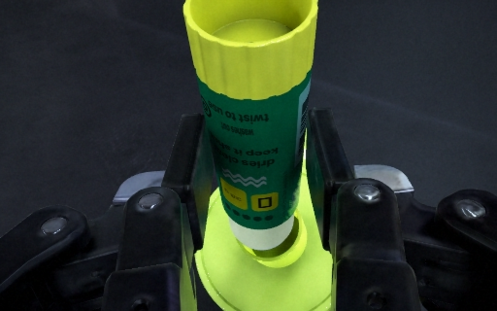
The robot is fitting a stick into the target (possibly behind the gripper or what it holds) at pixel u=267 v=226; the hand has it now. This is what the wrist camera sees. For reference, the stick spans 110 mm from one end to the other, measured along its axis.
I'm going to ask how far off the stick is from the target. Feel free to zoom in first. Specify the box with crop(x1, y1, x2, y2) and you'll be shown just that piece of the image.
crop(110, 40, 350, 280)
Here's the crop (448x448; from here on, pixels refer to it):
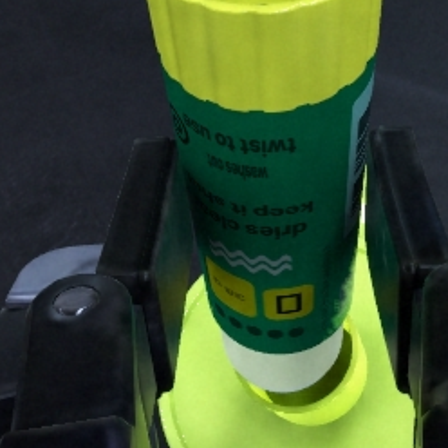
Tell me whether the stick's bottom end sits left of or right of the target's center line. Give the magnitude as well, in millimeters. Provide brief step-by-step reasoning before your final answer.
Leading end at (282, 343), target at (294, 347)
Gap along the axis ≈ 6.3 mm
Pushed straight in, it lands at (287, 348)
Its miss has a component of 6.4 px left
Scale that way ≈ 4.16 px/mm
Offset = 6.4 / 4.16 = 1.5 mm
So: left, 1.5 mm
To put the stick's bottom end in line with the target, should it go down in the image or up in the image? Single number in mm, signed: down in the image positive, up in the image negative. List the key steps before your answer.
Leading end at (282, 343), target at (294, 347)
Gap along the axis ≈ 6.3 mm
Pushed straight in, it lands at (287, 348)
Its miss has a component of 0.6 px down in the image
Scale that way ≈ 4.21 px/mm
Offset = 0.6 / 4.21 = 0.1 mm
So: -0.1
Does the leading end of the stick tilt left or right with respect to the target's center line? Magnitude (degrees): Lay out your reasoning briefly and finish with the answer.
Leading end at (282, 343)
50 mm back along its center line: (276, 217)
If it were straight, that would be at (230, 285)
The difference has a component of 42.6 px right
At about 5.55 px/mm, that's 42.6 / 5.55 = 7.7 mm
Its top leans asin(7.7 / 50) = 9° that way, so its leading end points left
So: left, 9°
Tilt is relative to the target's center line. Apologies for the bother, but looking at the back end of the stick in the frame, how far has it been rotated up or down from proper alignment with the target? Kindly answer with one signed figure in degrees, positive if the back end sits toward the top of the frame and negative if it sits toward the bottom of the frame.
+15°
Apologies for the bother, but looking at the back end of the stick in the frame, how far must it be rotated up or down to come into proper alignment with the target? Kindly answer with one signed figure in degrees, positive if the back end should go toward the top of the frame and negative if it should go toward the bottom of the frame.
-15°
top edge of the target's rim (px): (293, 290)
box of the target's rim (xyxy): [236, 290, 352, 406]
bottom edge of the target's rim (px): (294, 407)
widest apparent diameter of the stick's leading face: 108 px
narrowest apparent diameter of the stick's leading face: 97 px
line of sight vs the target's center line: 15°
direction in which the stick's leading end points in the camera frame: [0.05, 0.58, 0.81]
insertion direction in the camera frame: [0.21, 0.34, 0.92]
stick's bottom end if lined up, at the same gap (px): (289, 342)
